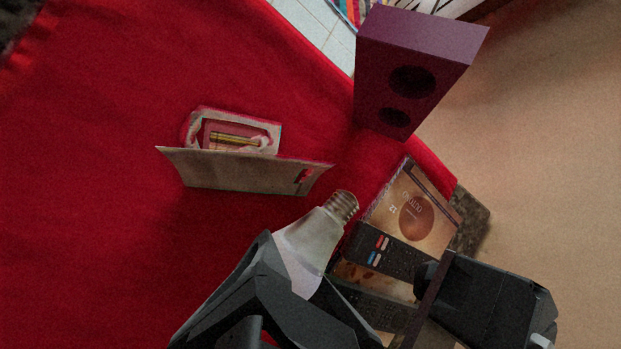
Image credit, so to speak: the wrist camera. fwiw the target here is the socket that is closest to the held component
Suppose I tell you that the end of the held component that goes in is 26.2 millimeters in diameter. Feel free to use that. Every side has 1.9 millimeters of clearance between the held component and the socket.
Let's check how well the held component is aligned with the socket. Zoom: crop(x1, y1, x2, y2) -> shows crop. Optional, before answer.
crop(160, 30, 470, 340)
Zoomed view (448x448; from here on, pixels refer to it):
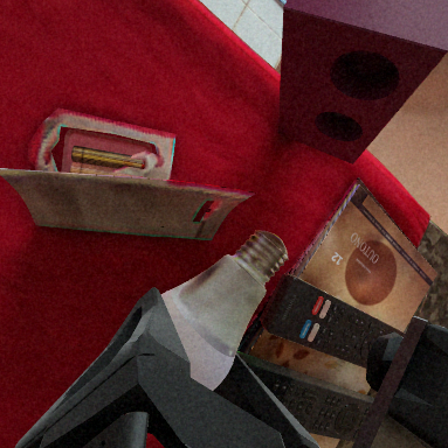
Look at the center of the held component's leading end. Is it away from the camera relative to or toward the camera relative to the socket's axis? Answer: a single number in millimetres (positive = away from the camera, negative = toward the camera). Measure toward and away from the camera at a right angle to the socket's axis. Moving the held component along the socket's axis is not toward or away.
0.1
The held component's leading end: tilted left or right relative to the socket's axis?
Right
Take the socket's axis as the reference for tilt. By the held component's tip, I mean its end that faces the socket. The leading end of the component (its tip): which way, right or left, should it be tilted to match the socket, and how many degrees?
Left, 13°
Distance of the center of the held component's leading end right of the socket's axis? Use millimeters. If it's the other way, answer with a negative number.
-0.1
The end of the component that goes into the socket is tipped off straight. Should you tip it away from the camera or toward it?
toward
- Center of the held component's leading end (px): (277, 237)
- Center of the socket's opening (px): (337, 127)
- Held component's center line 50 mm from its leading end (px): (221, 299)
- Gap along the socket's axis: 79.8 mm
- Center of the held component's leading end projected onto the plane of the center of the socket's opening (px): (337, 127)
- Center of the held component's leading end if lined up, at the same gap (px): (277, 237)
